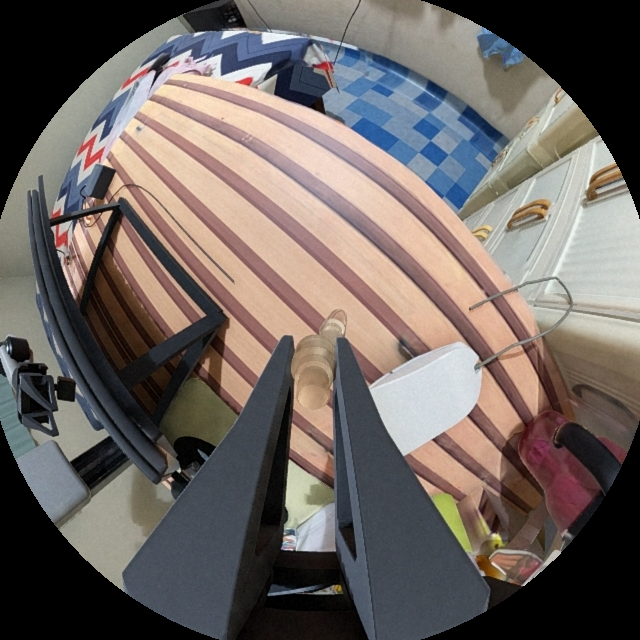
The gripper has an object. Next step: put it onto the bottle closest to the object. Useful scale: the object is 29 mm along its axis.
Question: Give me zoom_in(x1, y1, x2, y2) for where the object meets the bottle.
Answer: zoom_in(270, 280, 400, 410)
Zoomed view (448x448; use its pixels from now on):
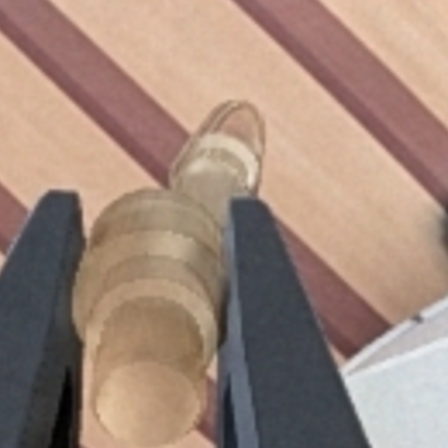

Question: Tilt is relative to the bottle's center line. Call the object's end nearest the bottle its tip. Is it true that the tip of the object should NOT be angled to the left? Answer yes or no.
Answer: yes

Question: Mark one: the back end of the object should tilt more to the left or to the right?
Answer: left

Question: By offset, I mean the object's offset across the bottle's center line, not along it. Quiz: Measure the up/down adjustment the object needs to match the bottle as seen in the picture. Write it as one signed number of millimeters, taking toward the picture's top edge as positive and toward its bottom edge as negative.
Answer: -1.1 mm

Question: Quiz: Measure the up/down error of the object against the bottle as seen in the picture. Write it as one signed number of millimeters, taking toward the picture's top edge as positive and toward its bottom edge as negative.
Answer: +1.1 mm

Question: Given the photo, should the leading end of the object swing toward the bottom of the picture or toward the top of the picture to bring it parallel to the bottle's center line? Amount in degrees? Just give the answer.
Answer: 4.0 deg down
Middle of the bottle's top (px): (208, 195)
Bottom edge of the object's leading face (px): (156, 317)
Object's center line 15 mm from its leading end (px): (152, 317)
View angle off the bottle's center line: 13.5 deg
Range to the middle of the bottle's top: 11.2 cm

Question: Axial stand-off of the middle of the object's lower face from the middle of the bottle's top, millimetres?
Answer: Hard to tell from nearly end-on: about 27 to 39 mm. A look from the side would settle it.
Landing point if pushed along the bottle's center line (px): (193, 186)
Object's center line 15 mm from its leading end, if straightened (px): (126, 305)
